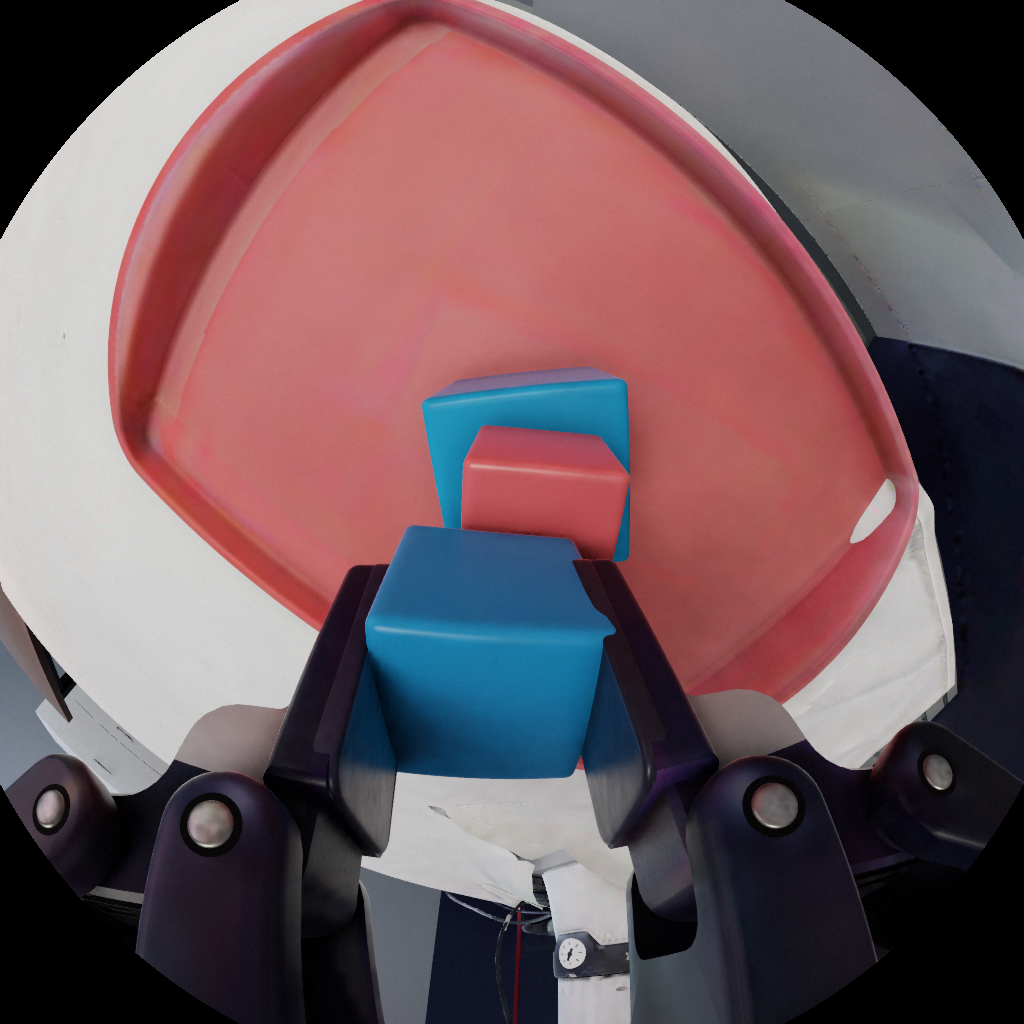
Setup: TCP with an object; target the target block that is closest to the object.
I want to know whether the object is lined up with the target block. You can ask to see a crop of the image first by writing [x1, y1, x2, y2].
[240, 350, 670, 780]
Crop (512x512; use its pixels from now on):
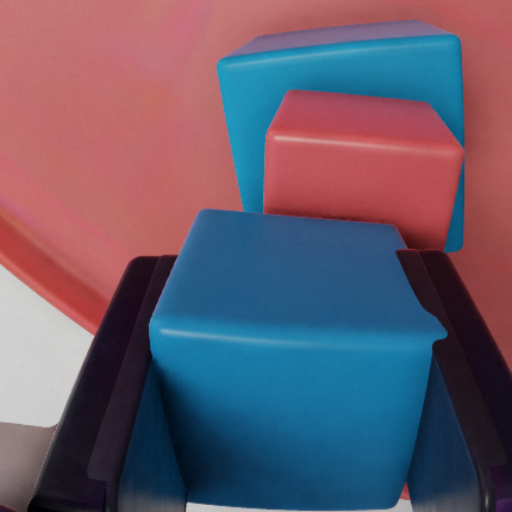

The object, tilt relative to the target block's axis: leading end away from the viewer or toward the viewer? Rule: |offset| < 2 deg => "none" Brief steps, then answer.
Leading end at (289, 299)
20 mm back along its center line: (292, 387)
If it were straight, that would be at (275, 396)
The difference has a component of 9.5 px toward the viewer
At about 5.33 px/mm, that's 9.5 / 5.33 = 1.8 mm
Its back end leans asin(1.8 / 20) = 5° that way, so its leading end points away from the viewer
Final answer: away

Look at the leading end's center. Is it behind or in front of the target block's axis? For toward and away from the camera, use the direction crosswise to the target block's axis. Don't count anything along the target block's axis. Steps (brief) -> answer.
Leading end at (289, 299), target block at (357, 229)
Gap along the axis ≈ 4.5 mm
Pushed straight on, it lands at (292, 283)
Its miss has a component of 57.1 px away from the viewer
Scale that way ≈ 5.37 px/mm
Offset = 57.1 / 5.37 = 10.6 mm
Final answer: behind

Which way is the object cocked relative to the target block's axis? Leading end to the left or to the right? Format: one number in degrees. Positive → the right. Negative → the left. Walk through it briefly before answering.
Leading end at (289, 299)
20 mm back along its center line: (292, 387)
If it were straight, that would be at (275, 396)
The difference has a component of 16.2 px to the right
At about 8.26 px/mm, that's 16.2 / 8.26 = 2.0 mm
Its back end leans asin(2.0 / 20) = 6° that way, so its leading end points to the left
Final answer: -6

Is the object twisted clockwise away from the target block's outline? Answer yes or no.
Yes

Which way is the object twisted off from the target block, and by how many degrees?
Clockwise, 2°

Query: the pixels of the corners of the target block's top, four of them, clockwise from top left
(264, 129), (468, 148), (431, 310), (260, 297)

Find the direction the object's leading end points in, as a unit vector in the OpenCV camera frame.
[-0.07, -0.33, 0.94]

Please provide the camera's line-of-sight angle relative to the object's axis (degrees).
32 deg

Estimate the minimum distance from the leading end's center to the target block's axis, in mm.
14.4 mm
